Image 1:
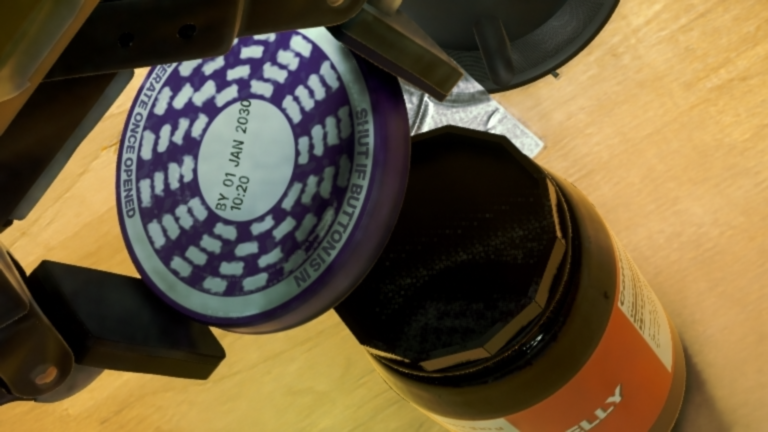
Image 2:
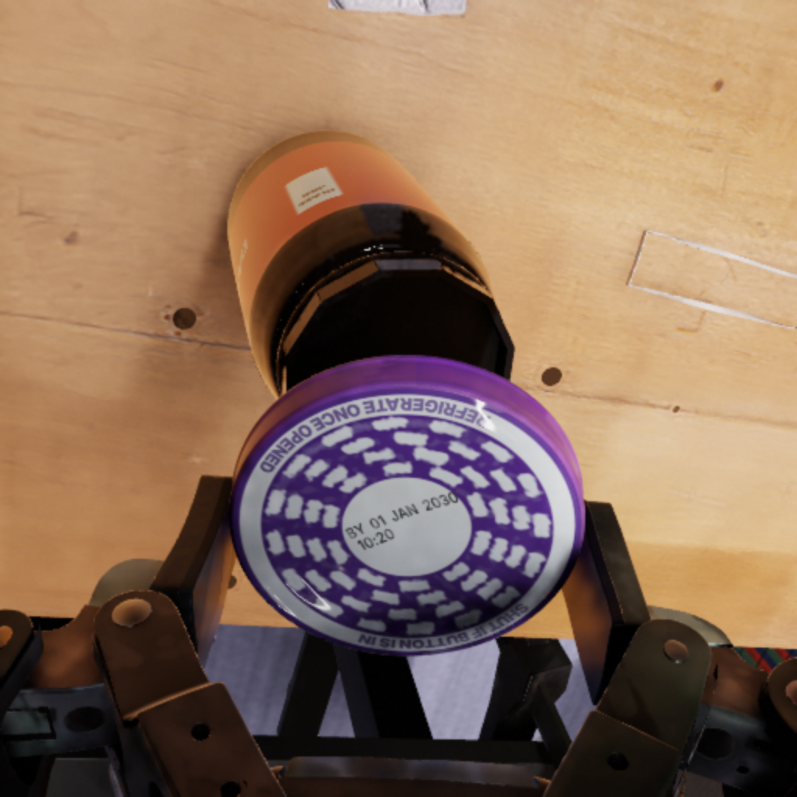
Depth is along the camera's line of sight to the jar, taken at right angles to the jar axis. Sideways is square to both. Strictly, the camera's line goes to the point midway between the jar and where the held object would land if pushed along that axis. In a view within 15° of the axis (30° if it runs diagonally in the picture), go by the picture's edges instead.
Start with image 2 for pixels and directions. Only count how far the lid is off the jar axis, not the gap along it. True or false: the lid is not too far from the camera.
True
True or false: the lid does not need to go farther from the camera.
False
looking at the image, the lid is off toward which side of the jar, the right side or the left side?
the left side
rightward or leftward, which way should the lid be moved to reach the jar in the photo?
rightward
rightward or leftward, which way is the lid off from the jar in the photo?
leftward
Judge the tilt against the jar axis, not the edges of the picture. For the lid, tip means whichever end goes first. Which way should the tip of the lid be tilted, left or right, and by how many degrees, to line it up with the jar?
Left, 14 degrees
